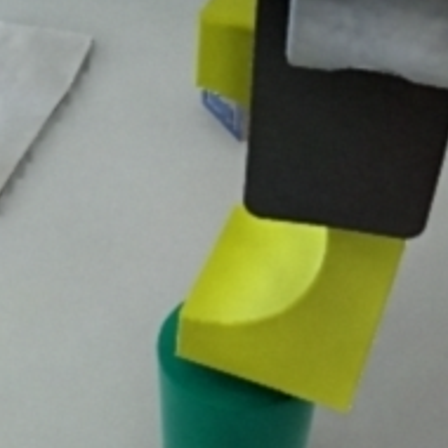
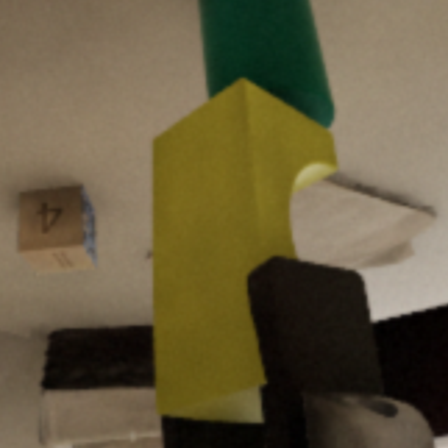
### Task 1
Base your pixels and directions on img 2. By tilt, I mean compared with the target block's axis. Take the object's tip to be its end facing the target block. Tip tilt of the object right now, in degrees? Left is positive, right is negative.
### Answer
-2°

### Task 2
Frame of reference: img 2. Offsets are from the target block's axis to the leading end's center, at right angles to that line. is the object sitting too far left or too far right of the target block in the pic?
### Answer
too far left

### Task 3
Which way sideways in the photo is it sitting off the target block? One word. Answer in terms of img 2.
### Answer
left

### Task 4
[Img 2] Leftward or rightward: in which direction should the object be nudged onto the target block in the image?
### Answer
Rightward

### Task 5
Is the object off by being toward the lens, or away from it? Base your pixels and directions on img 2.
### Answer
Toward the lens, 2.6 mm.

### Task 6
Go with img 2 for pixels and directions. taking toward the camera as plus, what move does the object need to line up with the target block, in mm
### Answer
-2.6 mm

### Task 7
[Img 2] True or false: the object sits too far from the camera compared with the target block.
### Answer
False

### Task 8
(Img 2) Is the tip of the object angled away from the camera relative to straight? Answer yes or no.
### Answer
yes

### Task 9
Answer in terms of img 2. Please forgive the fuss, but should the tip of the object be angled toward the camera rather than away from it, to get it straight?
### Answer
Yes

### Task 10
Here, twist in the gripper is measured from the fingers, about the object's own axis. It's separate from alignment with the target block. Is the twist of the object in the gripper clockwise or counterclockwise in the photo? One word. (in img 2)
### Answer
clockwise
